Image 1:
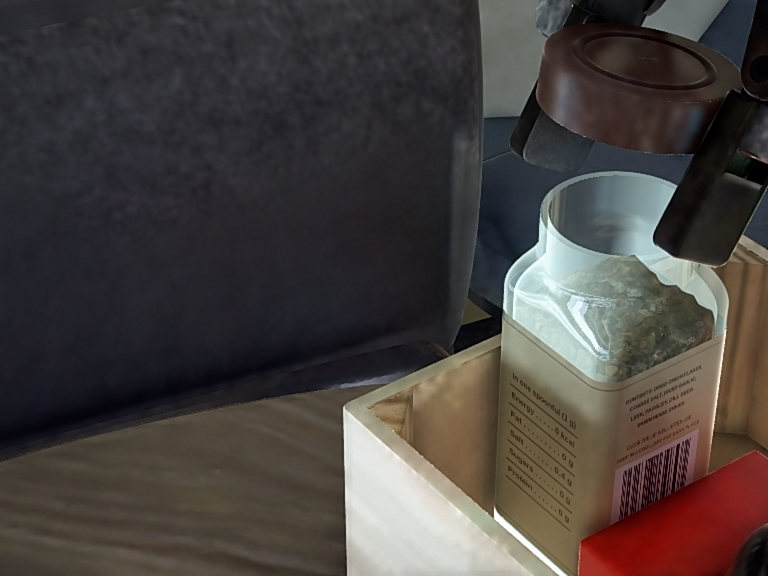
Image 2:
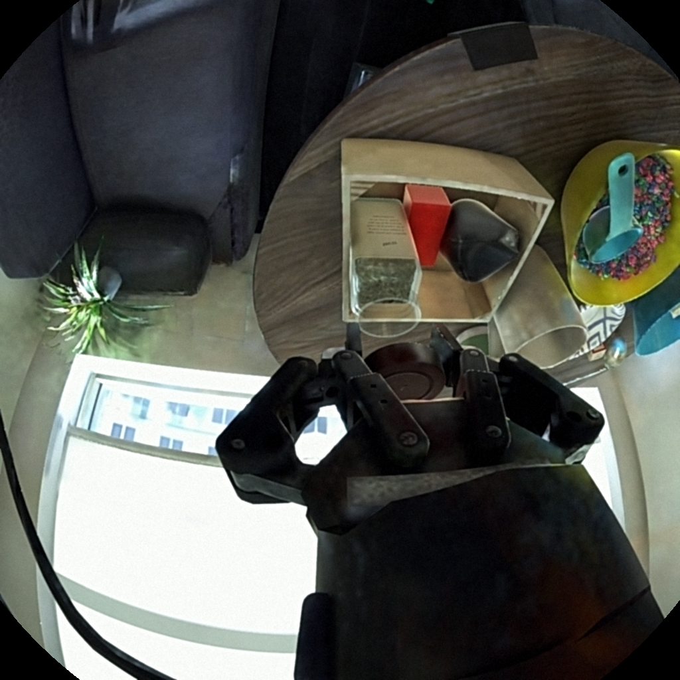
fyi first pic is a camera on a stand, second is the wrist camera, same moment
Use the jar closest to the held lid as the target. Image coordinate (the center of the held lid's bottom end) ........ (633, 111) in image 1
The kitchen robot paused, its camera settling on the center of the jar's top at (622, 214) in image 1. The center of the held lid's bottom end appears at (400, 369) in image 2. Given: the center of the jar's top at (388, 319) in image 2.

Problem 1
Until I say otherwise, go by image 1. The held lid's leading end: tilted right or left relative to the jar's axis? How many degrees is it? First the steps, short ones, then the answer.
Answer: Leading end at (633, 111)
10 mm back along its center line: (643, 70)
If it were straight, that would be at (637, 71)
The difference has a component of 5.7 px right
At about 4.61 px/mm, that's 5.7 / 4.61 = 1.2 mm
Its tail end leans asin(1.2 / 10) = 7° that way, so its leading end points left
Answer: 7 deg left
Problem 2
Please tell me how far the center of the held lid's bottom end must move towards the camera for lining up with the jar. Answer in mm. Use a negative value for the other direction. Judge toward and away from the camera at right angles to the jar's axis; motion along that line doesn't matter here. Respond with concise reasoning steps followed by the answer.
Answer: Image 1: leading end at (633, 111), jar at (622, 214)
Image 2: leading end at (400, 369), jar at (388, 319)
Let g be the gap along the axis, d the offset away from image 1's camera, and s the offset to the right in image 1
s ≈ 0.4 mm
In image 1 it looks 22.9 mm out along the axis: 0.84 g + 0.54 d = 22.9
In image 2 it looks 27.4 mm out along the axis: 0.81 g - 0.49 d - 0.33 s = 27.4
Solving: g = 30.7 mm, d = -5.4 mm
Answer: -5.4
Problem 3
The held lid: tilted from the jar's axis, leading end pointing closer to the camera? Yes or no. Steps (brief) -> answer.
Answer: If it were straight, the held lid would be seen about 60° from end-on
It's seen about 68° from end-on
Its tail end leans 68 - 60 = 8° farther from the camera, so its leading end points closer to the camera
Answer: Yes
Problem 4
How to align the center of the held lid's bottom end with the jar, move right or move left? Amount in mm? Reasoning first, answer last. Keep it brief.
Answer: Leading end at (633, 111), jar at (622, 214)
Gap along the axis ≈ 30.8 mm
Pushed straight on, it lands at (623, 227)
Its miss has a component of 1.9 px right
Scale that way ≈ 4.34 px/mm
Offset = 1.9 / 4.34 = 0.4 mm
Answer: 0.4 mm left
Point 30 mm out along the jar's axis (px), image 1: (632, 102)
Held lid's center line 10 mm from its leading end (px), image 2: (402, 385)
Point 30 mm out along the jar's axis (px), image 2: (393, 365)
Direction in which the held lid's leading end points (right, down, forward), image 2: [0.01, -0.73, 0.68]
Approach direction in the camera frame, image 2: [0.00, -0.84, 0.54]
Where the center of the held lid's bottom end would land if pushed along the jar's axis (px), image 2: (394, 322)
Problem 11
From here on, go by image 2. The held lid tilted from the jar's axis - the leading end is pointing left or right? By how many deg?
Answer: 2 deg left
